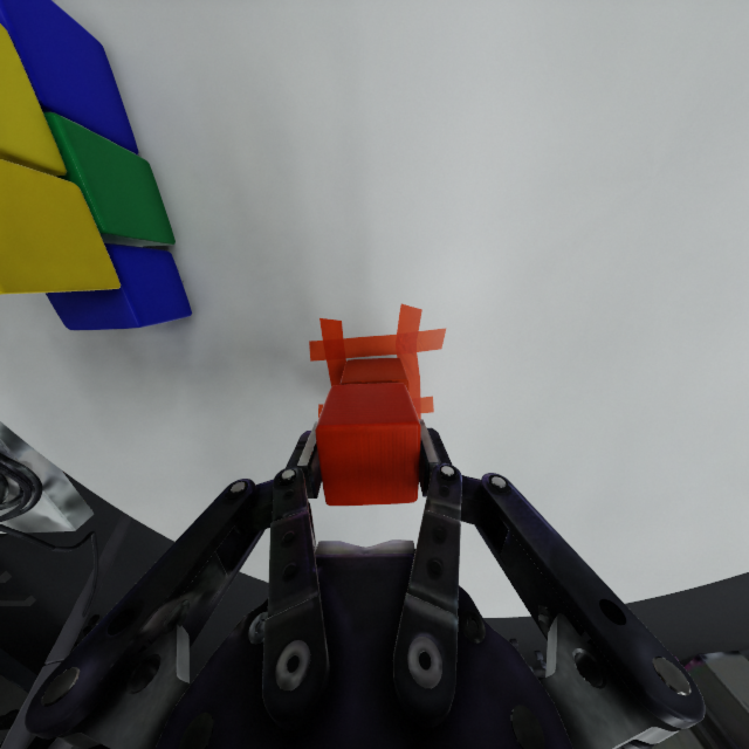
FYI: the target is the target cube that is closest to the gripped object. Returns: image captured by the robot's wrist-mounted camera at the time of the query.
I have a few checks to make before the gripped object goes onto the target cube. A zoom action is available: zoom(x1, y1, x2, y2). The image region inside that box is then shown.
zoom(280, 290, 460, 470)
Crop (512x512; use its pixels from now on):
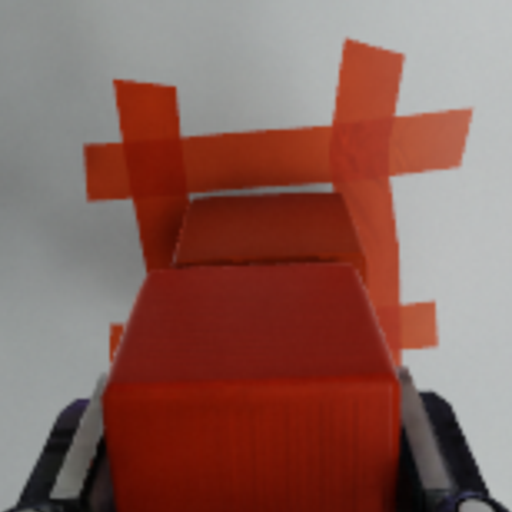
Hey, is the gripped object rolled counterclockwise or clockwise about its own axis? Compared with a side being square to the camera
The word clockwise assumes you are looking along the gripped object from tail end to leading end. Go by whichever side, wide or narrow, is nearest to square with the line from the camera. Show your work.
Across its leading end, its midline runs from (154, 361) to (357, 354)
Square to the camera, that would run from (153, 356) to (357, 359)
So it's rolled about 3° counterclockwise
So: counterclockwise
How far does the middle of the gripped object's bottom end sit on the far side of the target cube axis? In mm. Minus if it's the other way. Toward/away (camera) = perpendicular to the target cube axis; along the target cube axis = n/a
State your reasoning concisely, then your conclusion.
Leading end at (255, 358), target cube at (272, 344)
Gap along the axis ≈ 9.9 mm
Pushed straight on, it lands at (256, 336)
Its miss has a component of 8.4 px toward the camera
Scale that way ≈ 3.32 px/mm
Offset = 8.4 / 3.32 = 2.5 mm
So: -2.5
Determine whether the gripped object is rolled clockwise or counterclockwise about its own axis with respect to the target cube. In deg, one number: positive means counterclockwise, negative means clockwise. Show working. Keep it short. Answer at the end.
Across its leading end, its midline runs from (154, 361) to (357, 354)
Matched to the target cube, that would run from (154, 362) to (357, 353)
So it's rolled about 1° clockwise
So: -1
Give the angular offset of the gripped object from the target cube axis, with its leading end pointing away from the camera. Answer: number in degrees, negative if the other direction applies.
3
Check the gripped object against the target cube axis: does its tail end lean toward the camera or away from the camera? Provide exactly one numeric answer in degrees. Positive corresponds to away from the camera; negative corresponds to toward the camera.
-3
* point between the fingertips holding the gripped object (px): (256, 392)
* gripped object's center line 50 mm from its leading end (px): (252, 507)
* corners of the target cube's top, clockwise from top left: (169, 262), (368, 254), (365, 417), (187, 424)
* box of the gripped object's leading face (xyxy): [144, 259, 358, 446]
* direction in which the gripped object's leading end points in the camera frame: [-0.01, -0.35, 0.94]
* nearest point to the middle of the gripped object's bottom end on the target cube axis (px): (273, 366)
